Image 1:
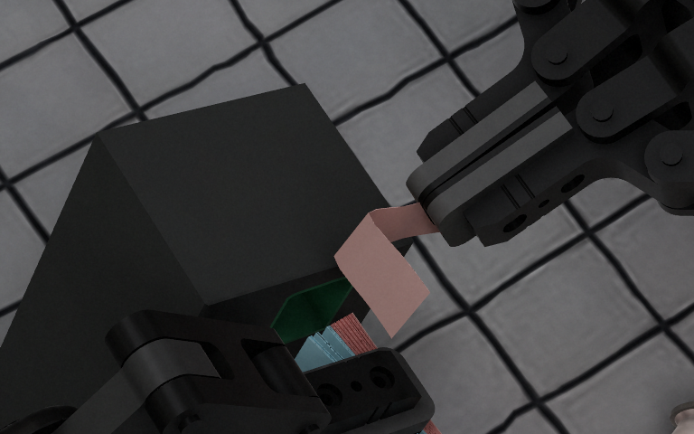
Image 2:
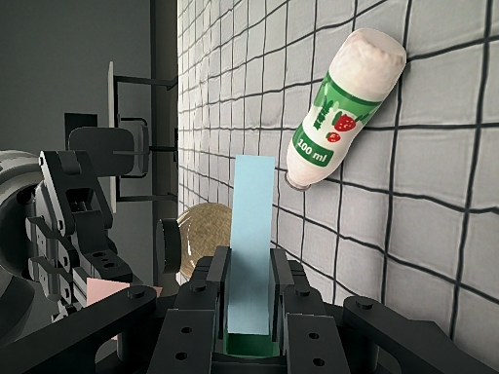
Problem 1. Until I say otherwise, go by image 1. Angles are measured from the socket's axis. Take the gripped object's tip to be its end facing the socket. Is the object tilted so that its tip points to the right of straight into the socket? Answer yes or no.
no

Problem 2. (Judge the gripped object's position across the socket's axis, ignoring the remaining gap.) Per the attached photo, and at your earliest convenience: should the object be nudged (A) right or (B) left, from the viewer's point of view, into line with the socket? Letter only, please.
A

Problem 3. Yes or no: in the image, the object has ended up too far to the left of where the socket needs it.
Yes

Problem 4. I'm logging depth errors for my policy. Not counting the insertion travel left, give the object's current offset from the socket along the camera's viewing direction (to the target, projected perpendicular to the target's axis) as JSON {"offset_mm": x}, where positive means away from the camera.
{"offset_mm": -6}

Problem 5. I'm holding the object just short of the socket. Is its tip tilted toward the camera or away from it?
Toward the camera.

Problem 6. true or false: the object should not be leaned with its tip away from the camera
false
